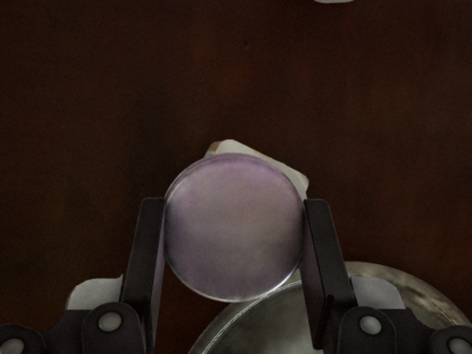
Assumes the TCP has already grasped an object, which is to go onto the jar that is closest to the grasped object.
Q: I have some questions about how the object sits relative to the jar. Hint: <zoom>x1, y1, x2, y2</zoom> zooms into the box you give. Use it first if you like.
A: <zoom>70, 74, 350, 354</zoom>
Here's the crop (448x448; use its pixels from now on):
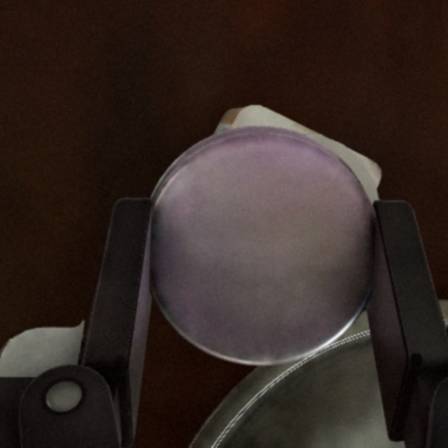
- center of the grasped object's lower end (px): (259, 240)
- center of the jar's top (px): (301, 214)
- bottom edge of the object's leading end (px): (259, 351)
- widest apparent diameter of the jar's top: 163 px
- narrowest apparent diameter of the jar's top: 157 px
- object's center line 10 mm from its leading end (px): (263, 253)
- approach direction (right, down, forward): [-0.13, -0.05, 0.99]
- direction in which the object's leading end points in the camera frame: [-0.07, -0.14, 0.99]
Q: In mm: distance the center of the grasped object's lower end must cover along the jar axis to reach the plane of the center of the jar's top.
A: Hard to tell from nearly end-on: probably 30 to 50 mm. A look from the side would help.
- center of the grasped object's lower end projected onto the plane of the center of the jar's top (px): (242, 218)
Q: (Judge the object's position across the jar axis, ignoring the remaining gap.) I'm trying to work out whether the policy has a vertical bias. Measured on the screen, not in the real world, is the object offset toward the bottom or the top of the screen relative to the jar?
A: Bottom
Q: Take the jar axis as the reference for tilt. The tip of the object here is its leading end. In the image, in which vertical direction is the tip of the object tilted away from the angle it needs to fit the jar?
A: Up
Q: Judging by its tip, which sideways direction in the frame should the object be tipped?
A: Left
